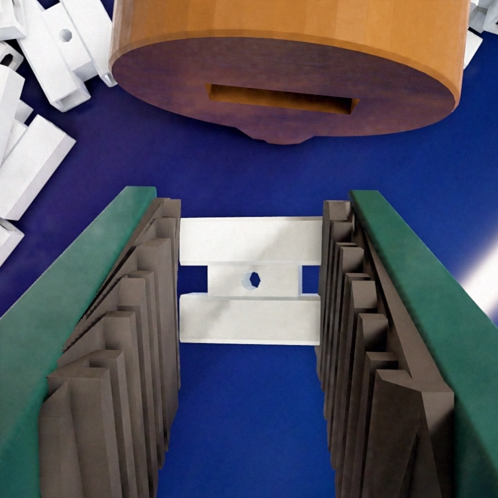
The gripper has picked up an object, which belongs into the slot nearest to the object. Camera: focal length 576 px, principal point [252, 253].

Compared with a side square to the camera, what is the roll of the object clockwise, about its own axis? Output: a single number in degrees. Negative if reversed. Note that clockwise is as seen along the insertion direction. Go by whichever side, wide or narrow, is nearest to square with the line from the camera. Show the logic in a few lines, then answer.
Across its leading end, its midline runs from [187, 220] to [324, 218]
Square to the camera, that would run from [185, 219] to [324, 219]
So it's rolled about 9° counterclockwise
Answer: -9
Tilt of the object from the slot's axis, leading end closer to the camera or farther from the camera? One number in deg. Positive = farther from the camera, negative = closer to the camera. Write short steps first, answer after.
If it were straight, the object would be seen about 87° from end-on
It's seen about 86° from end-on
Its back end leans 87 - 86 = 1° closer to the camera, so its leading end points farther from the camera
Answer: 1
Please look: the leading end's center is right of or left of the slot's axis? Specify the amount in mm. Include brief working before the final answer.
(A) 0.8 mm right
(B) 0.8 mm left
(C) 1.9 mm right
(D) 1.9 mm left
Leading end at [254, 219], slot at [280, 99]
Gap along the axis ≈ 17.4 mm
Pushed straight in, it lands at [267, 98]
Its miss has a component of 13.2 px left
Scale that way ≈ 6.97 px/mm
Offset = 13.2 / 6.97 = 1.9 mm
Answer: D
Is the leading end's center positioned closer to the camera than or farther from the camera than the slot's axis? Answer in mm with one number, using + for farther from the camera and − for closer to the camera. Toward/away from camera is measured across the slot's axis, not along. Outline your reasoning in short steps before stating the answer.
Leading end at [254, 219], slot at [280, 99]
Gap along the axis ≈ 17.4 mm
Pushed straight in, it lands at [267, 98]
Its miss has a component of 0.2 px closer to the camera
Scale that way ≈ 1.81 px/mm
Offset = 0.2 / 1.81 = 0.1 mm
Answer: -0.1
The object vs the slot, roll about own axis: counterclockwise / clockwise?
Counterclockwise
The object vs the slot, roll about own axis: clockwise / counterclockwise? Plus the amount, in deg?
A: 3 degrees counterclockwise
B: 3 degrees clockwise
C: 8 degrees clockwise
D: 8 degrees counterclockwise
D
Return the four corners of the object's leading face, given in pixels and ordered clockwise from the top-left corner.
[179, 217], [324, 216], [325, 220], [194, 221]
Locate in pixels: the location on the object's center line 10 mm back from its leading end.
[254, 288]
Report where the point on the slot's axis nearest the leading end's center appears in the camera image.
[267, 220]
